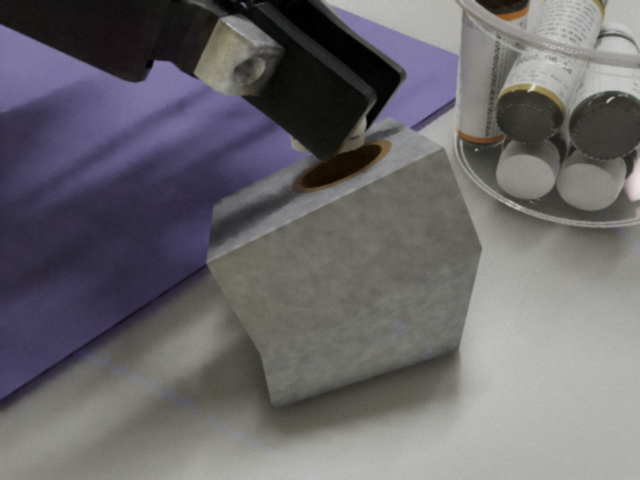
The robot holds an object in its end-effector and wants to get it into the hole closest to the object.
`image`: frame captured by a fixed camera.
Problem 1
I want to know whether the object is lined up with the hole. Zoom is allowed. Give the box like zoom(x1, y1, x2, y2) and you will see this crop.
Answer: zoom(270, 90, 430, 250)
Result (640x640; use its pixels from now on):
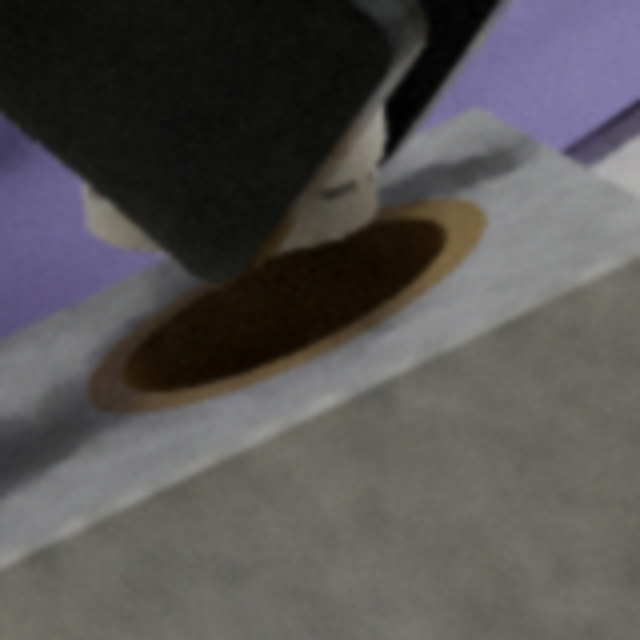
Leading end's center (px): [231, 215]
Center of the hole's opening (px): [282, 302]
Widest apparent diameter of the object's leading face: 290 px
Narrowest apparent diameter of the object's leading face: 78 px
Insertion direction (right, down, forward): [0.42, 0.83, 0.36]
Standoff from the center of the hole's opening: 5.5 mm
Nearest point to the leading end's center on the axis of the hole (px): [250, 231]
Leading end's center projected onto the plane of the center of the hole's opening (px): [263, 283]
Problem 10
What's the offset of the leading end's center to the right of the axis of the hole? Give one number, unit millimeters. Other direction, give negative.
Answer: -0.7
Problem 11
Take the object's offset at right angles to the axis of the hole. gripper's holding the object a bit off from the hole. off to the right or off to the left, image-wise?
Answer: to the left
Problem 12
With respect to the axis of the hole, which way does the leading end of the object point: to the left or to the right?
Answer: Left
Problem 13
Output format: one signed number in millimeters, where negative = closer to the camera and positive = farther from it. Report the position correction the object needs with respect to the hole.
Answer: -6.7
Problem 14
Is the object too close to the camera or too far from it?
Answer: Too far
